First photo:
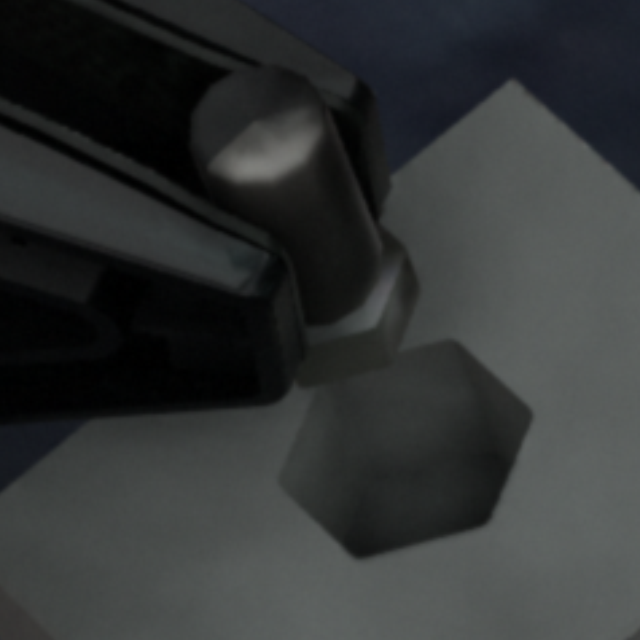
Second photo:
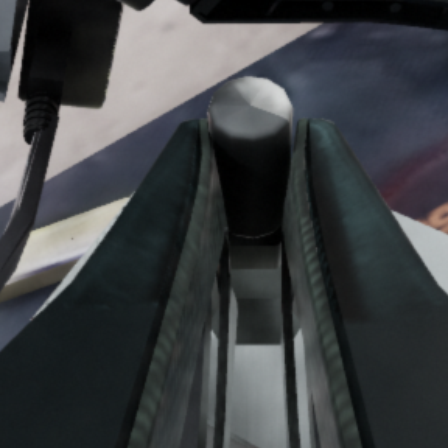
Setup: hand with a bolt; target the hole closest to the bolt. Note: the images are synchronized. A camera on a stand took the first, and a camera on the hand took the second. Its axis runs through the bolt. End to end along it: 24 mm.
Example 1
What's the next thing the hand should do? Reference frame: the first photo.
It's lined up and straight, so slide it straight in.
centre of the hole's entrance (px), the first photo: (405, 448)
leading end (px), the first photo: (337, 321)
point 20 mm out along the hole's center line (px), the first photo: (342, 284)
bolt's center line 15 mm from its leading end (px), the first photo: (284, 197)
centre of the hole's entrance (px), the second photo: (254, 291)
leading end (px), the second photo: (251, 236)
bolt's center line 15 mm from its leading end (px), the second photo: (252, 159)
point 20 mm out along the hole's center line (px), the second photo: (251, 201)
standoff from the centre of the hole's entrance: 15 mm
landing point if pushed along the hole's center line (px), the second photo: (253, 302)
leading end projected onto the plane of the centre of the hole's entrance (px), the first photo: (384, 442)
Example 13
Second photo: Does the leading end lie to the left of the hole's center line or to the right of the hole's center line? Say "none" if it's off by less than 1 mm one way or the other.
none
